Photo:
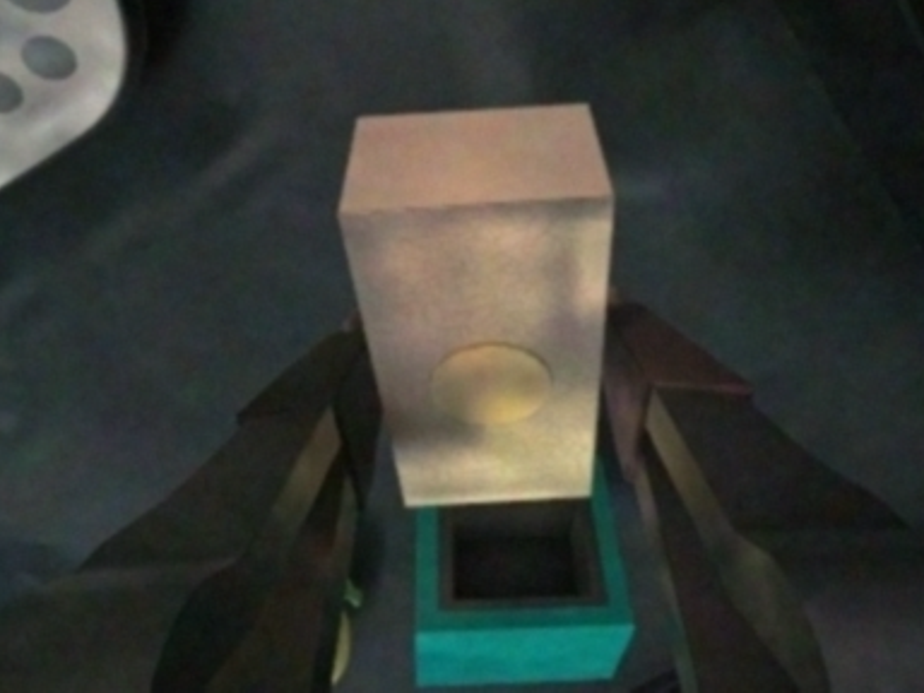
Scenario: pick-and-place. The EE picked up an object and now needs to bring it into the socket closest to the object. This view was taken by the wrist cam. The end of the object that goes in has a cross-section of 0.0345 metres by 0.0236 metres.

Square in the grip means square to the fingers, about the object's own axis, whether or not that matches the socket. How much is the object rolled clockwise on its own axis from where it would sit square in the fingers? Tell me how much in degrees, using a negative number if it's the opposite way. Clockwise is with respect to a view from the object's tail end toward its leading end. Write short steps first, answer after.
Across its leading end, its midline runs from (408, 451) to (582, 441)
Square in the fingers, that would run from (408, 451) to (582, 442)
So it's rolled about 0°
So: 0
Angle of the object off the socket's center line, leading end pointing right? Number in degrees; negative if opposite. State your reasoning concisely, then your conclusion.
Leading end at (495, 446)
50 mm back along its center line: (482, 259)
If it were straight, that would be at (516, 261)
The difference has a component of 34.8 px left
At about 6.51 px/mm, that's 34.8 / 6.51 = 5.3 mm
Its tail end leans asin(5.3 / 50) = 6° that way, so its leading end points right
So: 6
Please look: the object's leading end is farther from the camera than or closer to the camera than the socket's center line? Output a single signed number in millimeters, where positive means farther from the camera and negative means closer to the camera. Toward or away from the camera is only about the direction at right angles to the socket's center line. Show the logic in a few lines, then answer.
Leading end at (495, 446), socket at (518, 549)
Gap along the axis ≈ 62.1 mm
Pushed straight in, it lands at (479, 585)
Its miss has a component of 42.6 px closer to the camera
Scale that way ≈ 3.85 px/mm
Offset = 42.6 / 3.85 = 11.1 mm
So: -11.1
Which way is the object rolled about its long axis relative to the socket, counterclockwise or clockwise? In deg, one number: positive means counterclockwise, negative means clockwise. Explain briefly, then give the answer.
Across its leading end, its midline runs from (408, 451) to (582, 441)
Matched to the socket, that would run from (408, 453) to (582, 440)
So it's rolled about 1° clockwise
So: -1
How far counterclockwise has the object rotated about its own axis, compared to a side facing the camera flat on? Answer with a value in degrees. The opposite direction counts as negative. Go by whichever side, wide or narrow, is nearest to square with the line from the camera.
-1
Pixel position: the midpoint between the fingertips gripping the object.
(487, 327)
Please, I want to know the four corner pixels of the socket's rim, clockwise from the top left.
(451, 507), (577, 505), (592, 595), (453, 600)
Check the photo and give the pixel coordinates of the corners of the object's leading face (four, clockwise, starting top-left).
(411, 402), (575, 393), (591, 497), (405, 507)
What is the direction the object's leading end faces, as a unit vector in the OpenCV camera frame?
[0.05, 0.77, 0.64]
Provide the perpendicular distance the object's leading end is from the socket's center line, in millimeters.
14.1
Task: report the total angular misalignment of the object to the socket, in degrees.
6
